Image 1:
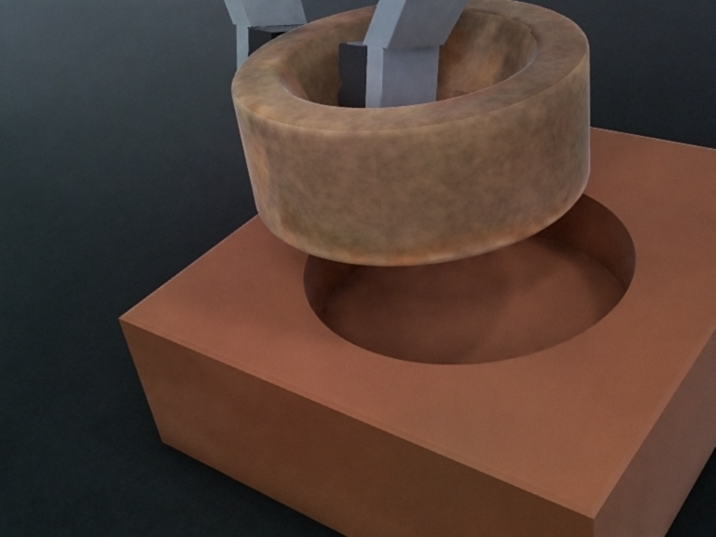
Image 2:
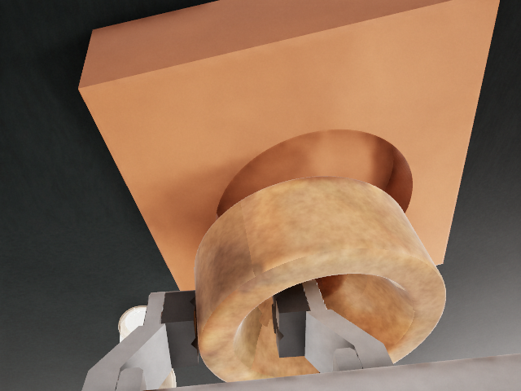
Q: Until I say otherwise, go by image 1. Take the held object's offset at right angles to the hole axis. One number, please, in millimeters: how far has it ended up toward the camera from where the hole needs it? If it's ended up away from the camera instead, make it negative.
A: -6 mm
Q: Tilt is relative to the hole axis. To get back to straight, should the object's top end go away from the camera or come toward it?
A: Toward
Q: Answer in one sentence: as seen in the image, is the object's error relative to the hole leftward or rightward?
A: Its error is leftward.
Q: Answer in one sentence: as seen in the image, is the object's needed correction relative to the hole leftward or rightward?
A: Its needed correction is rightward.
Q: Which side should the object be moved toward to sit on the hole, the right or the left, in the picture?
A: right
